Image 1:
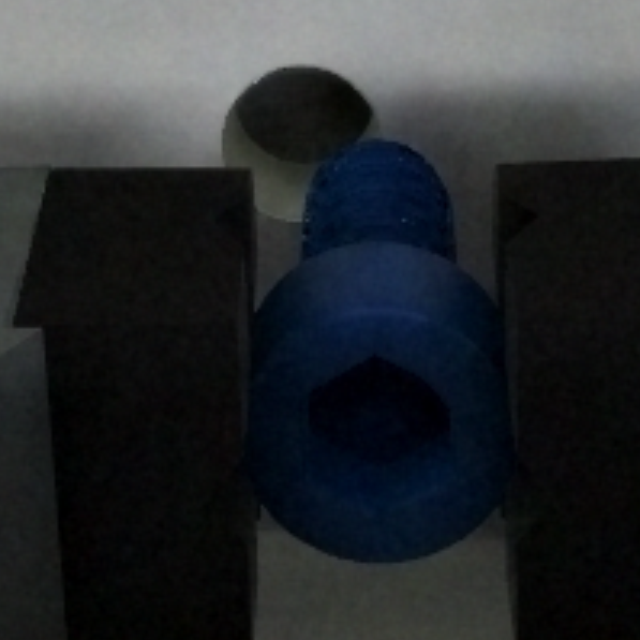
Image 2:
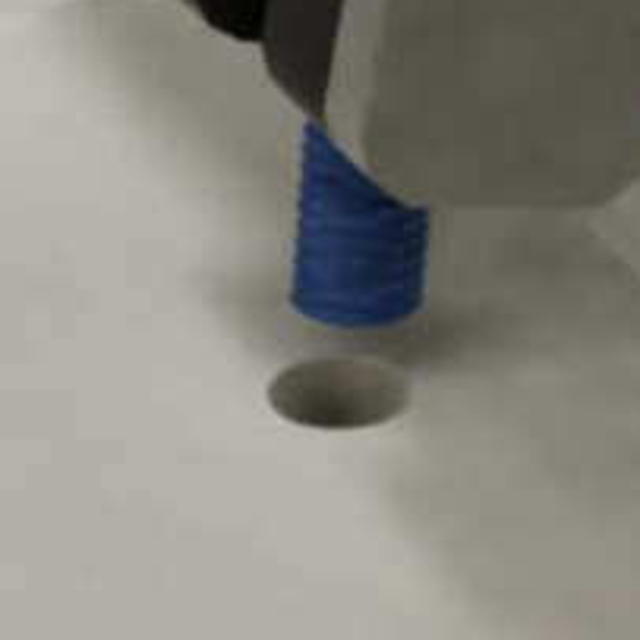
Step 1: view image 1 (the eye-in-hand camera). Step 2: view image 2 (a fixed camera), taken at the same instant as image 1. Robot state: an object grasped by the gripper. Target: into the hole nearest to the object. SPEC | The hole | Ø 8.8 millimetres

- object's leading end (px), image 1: (378, 209)
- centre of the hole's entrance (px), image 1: (301, 144)
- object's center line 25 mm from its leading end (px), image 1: (378, 411)
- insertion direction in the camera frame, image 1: [0.04, -0.12, 0.99]
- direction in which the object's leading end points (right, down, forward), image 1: [0.06, -0.23, 0.97]
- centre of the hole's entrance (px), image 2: (341, 389)
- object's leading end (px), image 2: (355, 299)
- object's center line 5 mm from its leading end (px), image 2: (362, 226)
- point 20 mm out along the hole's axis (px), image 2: (328, 89)
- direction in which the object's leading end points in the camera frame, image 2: [-0.02, 0.89, 0.45]
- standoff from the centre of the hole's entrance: 3.6 mm
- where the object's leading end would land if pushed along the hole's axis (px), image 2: (357, 349)
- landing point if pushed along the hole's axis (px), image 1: (377, 192)
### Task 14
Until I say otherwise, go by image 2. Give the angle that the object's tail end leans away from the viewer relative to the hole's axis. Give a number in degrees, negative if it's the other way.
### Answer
+1
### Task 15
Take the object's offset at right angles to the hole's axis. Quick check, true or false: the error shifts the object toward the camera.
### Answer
False
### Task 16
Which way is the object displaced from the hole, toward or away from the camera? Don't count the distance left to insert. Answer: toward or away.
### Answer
away
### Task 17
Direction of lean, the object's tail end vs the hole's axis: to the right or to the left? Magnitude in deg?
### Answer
right, 6°
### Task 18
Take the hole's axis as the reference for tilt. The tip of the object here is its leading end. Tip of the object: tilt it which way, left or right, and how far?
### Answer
6° to the right
